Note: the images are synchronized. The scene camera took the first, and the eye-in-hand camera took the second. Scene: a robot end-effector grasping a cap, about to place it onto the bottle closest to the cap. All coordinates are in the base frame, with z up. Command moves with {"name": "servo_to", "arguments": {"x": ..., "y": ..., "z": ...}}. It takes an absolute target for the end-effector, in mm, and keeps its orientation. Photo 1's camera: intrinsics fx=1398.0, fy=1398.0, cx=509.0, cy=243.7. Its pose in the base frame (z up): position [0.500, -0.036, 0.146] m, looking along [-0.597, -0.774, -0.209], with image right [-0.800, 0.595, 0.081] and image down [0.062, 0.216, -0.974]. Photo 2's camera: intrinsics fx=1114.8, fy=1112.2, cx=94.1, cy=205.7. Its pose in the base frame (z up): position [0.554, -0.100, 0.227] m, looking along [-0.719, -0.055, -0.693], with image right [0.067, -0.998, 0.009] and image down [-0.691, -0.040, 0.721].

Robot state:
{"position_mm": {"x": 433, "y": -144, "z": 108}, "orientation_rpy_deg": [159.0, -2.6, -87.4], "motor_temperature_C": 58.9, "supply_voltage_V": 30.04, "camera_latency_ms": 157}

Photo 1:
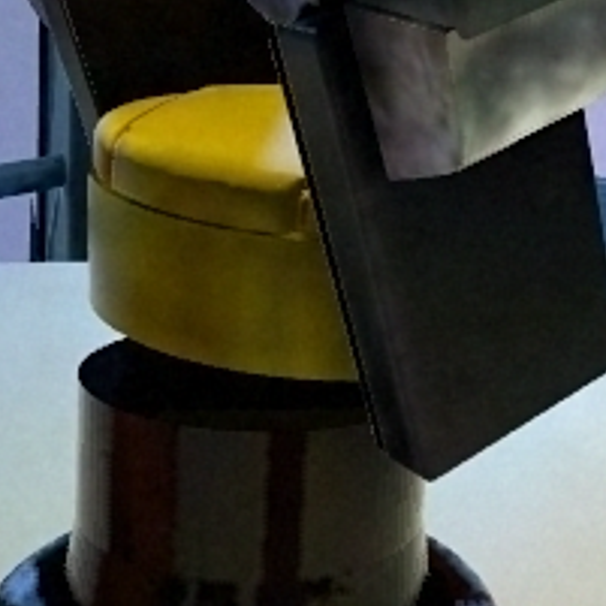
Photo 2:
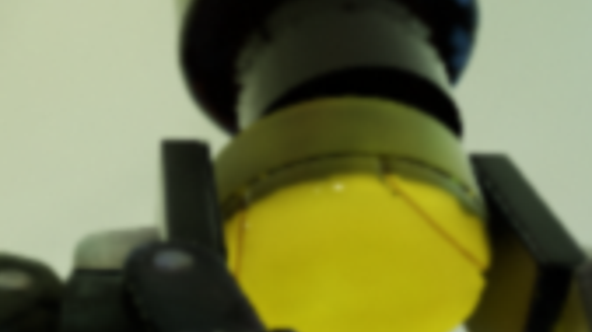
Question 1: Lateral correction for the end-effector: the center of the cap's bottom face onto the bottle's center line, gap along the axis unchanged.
{"name": "servo_to", "arguments": {"x": 437, "y": -147, "z": 108}}

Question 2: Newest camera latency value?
157 ms
